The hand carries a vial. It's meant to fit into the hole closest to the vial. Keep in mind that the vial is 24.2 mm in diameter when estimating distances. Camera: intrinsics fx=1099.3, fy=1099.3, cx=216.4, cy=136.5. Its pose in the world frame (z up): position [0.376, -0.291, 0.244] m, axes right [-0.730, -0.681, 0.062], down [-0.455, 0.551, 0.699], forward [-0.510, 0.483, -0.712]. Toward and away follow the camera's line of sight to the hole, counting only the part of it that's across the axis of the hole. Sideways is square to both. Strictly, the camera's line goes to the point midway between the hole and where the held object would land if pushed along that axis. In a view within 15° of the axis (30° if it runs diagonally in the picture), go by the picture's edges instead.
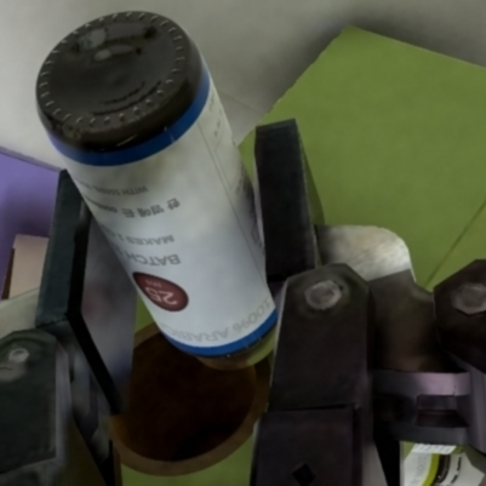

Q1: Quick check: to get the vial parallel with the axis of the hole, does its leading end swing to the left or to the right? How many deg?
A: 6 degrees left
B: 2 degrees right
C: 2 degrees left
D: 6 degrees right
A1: C

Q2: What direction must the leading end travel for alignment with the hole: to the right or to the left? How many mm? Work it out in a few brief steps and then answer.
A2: Leading end at (234, 325), hole at (180, 389)
Gap along the axis ≈ 8.5 mm
Pushed straight in, it lands at (244, 350)
Its miss has a component of 74.6 px to the right
Scale that way ≈ 5.38 px/mm
Offset = 74.6 / 5.38 = 13.9 mm
=> 13.9 mm left

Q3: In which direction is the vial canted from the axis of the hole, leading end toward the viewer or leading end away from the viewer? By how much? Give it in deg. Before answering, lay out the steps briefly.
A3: If it were straight, the vial would be seen about 37° from end-on
It's seen about 33° from end-on
Its tail end leans 37 - 33 = 4° toward the viewer, so its leading end points away from the viewer
=> 4 degrees away

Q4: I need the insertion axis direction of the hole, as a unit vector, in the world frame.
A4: [-0.84, 0.55, 0.00]

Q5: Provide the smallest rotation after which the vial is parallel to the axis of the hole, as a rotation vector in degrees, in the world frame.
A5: [2, 4, -1]

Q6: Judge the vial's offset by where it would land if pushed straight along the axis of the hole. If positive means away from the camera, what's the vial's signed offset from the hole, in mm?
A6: +1.8 mm

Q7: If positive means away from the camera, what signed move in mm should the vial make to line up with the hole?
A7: -1.8 mm

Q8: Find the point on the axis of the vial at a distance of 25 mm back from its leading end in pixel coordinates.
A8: (198, 249)

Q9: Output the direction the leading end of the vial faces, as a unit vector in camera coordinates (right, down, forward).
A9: [0.25, 0.63, 0.74]

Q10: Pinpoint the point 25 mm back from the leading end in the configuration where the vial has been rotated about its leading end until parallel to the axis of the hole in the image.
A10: (200, 240)
